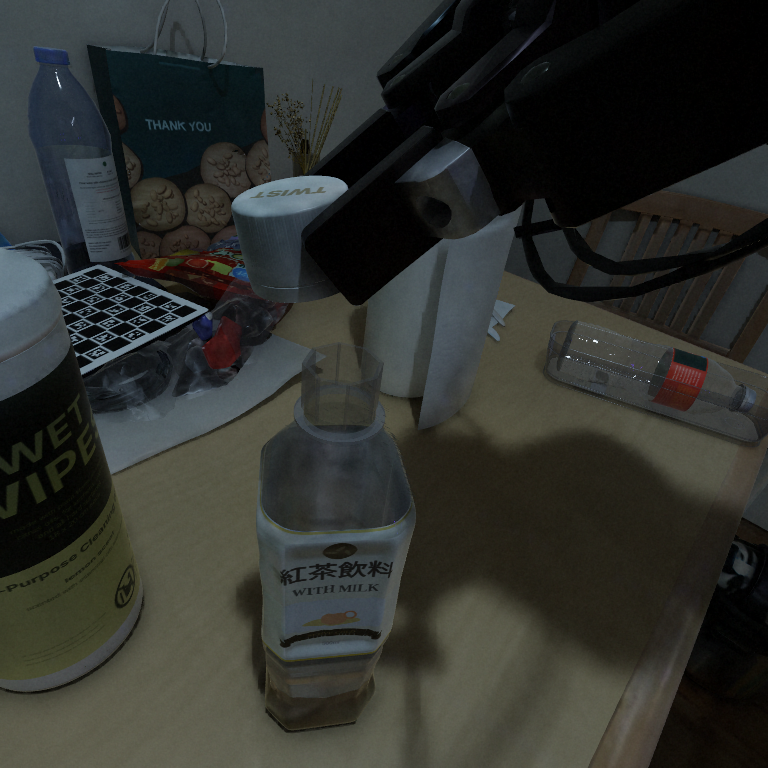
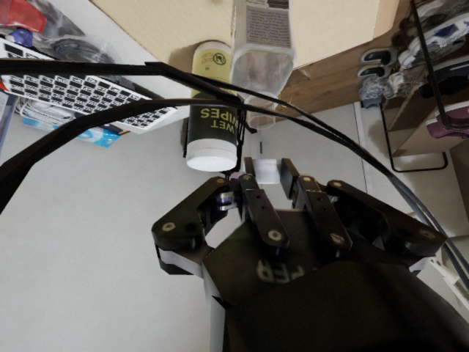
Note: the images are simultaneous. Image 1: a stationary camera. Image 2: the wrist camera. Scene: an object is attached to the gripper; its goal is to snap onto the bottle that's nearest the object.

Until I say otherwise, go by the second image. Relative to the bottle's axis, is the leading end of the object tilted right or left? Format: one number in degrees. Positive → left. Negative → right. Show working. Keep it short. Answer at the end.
Leading end at [264, 160]
20 mm back along its center line: [263, 181]
If it were straight, that would be at [264, 180]
The difference has a component of 0.7 px left
At about 1.07 px/mm, that's 0.7 / 1.07 = 0.7 mm
Its back end leans asin(0.7 / 20) = 2° that way, so its leading end points right
Final answer: -2
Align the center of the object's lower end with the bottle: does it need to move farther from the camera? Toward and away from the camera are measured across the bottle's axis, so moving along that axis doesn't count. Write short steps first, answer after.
The second image: leading end at [264, 160], bottle at [261, 122]
The first image: leading end at [308, 273], bottle at [343, 362]
Let g be the gap along the axis, d the offset away from the second image's camera, and s the offset to the right in the second image
s ≈ 1.7 mm
In the second image it looks 34.7 mm out along the axis: 0.87 g + 0.49 d = 34.7
In the first image it looks -11.4 mm across the axis (right is positive): -0.91 d + 0.41 s = -11.4
Solving: g = 32.4 mm, d = 13.3 mm
Final answer: no
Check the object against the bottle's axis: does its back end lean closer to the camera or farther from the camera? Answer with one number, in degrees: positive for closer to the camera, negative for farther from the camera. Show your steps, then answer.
If it were straight, the object would be seen about 72° from end-on
It's seen about 86° from end-on
Its back end leans 86 - 72 = 14° farther from the camera, so its leading end points closer to the camera
Final answer: -14
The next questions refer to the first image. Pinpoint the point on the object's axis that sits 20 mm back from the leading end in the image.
[291, 199]
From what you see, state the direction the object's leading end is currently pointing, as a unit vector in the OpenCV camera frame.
[0.11, 0.77, 0.62]
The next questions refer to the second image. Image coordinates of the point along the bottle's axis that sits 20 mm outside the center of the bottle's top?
[261, 142]
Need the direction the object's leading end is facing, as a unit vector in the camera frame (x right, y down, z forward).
[0.01, -1.00, -0.01]
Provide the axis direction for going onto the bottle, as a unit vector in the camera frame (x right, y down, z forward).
[0.01, -0.97, 0.23]
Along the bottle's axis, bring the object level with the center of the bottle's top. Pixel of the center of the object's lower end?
[263, 129]
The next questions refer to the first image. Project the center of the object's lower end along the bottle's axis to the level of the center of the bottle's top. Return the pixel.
[306, 371]
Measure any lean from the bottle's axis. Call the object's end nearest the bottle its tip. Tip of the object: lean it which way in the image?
Left
